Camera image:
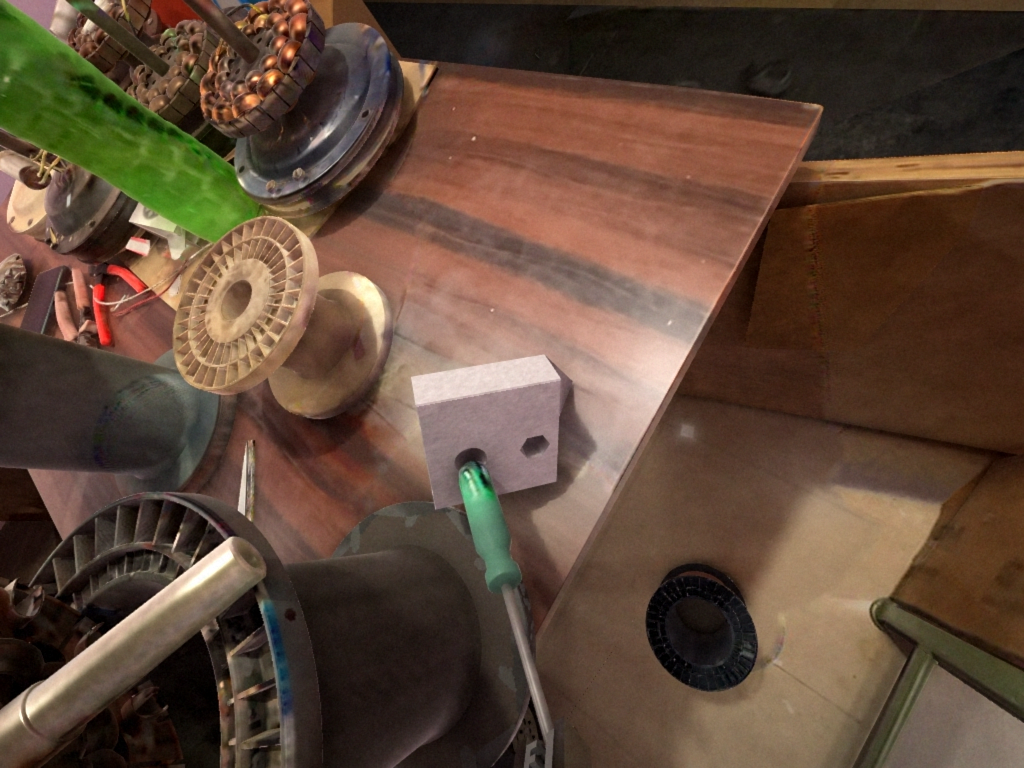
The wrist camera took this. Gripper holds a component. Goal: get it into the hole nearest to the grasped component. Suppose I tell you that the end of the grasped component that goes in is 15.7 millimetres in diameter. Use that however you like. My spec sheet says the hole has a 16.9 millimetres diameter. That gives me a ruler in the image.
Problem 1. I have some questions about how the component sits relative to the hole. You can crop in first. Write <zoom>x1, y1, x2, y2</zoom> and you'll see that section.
<zoom>390, 400, 550, 560</zoom>
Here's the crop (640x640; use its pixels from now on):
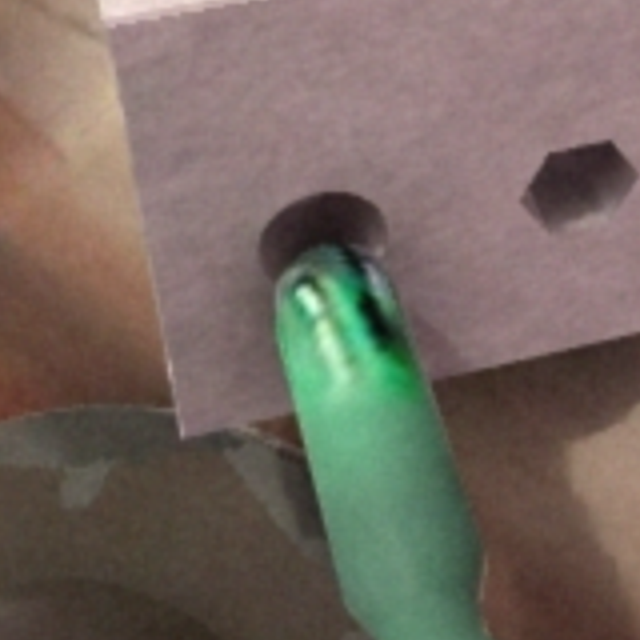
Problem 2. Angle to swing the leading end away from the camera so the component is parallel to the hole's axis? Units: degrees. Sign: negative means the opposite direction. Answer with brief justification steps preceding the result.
If it were straight, the component would be seen about 45° from end-on
It's seen about 44° from end-on
Its back end leans 45 - 44 = 1° closer to the camera, so its leading end points farther from the camera
Final answer: -1
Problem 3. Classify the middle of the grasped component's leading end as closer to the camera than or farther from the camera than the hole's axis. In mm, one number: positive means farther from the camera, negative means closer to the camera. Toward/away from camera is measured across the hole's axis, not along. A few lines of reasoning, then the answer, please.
Leading end at (327, 273), hole at (323, 243)
Gap along the axis ≈ 2.3 mm
Pushed straight in, it lands at (323, 261)
Its miss has a component of 17.2 px farther from the camera
Scale that way ≈ 5.66 px/mm
Offset = 17.2 / 5.66 = 3.0 mm
Final answer: +3.0
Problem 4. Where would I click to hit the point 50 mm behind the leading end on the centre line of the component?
(424, 599)
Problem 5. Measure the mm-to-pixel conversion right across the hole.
8.0
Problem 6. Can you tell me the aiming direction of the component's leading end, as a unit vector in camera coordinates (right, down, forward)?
[-0.28, -0.52, 0.81]
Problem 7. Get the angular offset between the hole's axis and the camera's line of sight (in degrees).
44°
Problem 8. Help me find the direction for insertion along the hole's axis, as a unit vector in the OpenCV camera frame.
[-0.27, -0.54, 0.80]
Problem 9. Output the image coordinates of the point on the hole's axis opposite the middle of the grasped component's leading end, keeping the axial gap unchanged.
(327, 255)
